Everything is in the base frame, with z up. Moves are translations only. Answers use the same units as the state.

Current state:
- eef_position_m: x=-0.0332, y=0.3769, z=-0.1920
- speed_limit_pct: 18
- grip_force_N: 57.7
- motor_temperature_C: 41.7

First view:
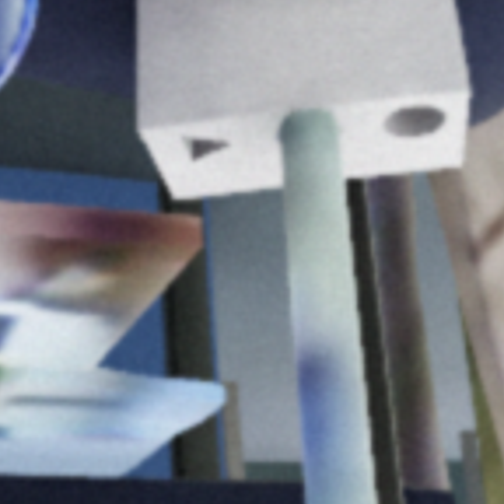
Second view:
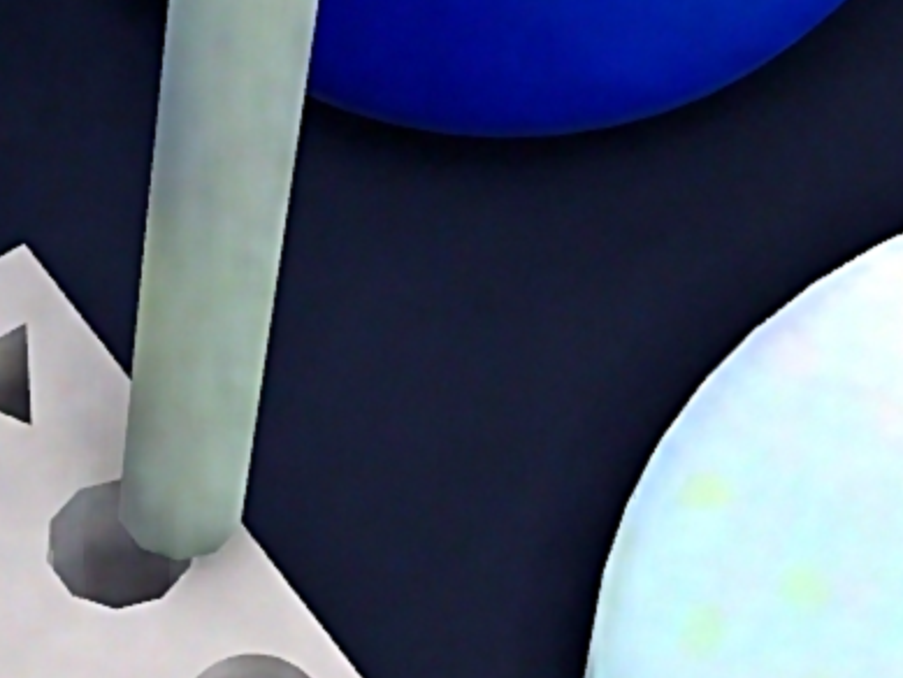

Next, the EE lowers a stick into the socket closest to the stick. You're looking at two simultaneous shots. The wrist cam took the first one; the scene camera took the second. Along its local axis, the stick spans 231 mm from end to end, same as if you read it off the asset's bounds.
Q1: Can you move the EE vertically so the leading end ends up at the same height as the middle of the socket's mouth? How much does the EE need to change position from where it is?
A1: x=0.0000, y=0.0000, z=-0.0016
